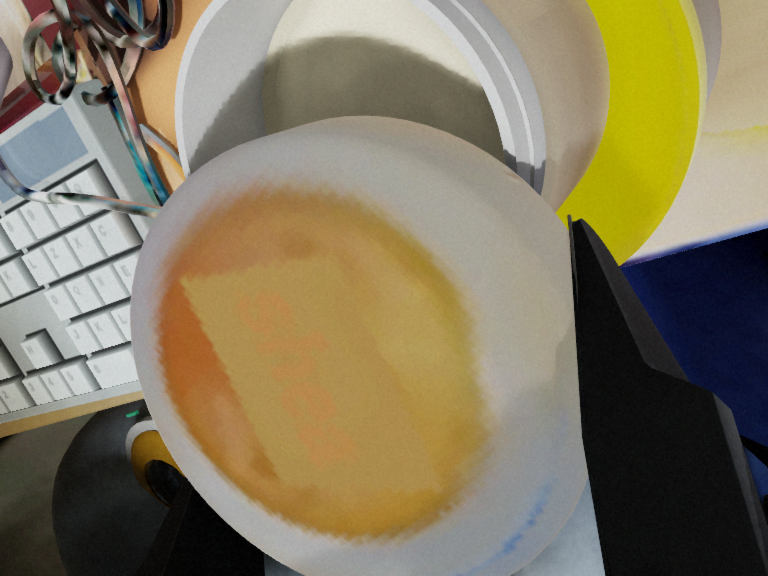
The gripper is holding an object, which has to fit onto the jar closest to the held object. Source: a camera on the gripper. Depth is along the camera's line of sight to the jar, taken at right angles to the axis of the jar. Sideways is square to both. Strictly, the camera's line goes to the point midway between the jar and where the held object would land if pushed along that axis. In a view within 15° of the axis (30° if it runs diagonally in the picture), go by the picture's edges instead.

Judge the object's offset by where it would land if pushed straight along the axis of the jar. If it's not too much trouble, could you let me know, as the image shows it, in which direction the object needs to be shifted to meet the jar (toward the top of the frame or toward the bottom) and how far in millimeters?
Toward the top of the frame, 26 mm
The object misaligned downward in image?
Yes
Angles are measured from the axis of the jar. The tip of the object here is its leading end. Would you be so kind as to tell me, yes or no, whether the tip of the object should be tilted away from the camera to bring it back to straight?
No
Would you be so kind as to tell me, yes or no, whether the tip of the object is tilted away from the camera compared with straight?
Yes
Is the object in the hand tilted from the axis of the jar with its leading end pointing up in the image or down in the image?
Down
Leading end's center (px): [377, 345]
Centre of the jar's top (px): [329, 169]
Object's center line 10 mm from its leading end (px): [349, 373]
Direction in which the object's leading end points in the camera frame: [0.39, -0.33, 0.86]
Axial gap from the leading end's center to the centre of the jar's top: 11 mm
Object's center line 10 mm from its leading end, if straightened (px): [345, 380]
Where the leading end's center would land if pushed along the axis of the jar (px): [410, 310]
